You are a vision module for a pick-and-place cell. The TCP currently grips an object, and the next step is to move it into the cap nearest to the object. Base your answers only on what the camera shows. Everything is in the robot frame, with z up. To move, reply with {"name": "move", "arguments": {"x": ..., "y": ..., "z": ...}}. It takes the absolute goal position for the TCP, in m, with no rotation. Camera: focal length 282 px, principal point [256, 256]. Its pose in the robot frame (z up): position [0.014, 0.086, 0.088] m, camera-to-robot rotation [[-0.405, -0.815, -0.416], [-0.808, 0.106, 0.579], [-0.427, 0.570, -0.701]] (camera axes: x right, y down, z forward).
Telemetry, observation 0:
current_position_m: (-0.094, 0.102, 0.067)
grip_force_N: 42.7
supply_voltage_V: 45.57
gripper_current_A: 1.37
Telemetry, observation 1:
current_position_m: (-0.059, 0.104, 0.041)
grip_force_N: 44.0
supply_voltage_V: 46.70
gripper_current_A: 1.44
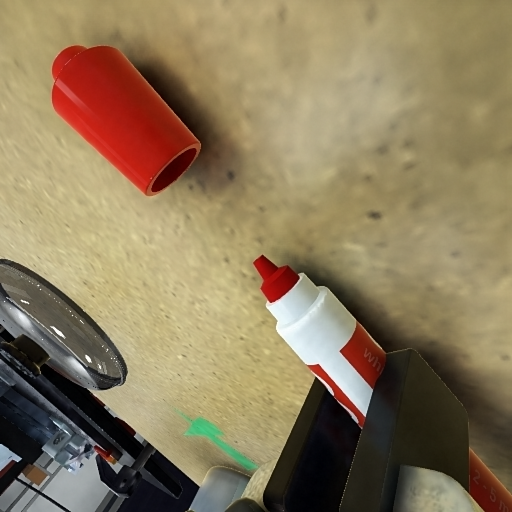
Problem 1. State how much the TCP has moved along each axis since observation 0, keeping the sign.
(0.035, 0.002, -0.026)
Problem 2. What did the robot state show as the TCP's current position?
(-0.059, 0.104, 0.041)
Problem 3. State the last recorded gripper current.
1.44 A
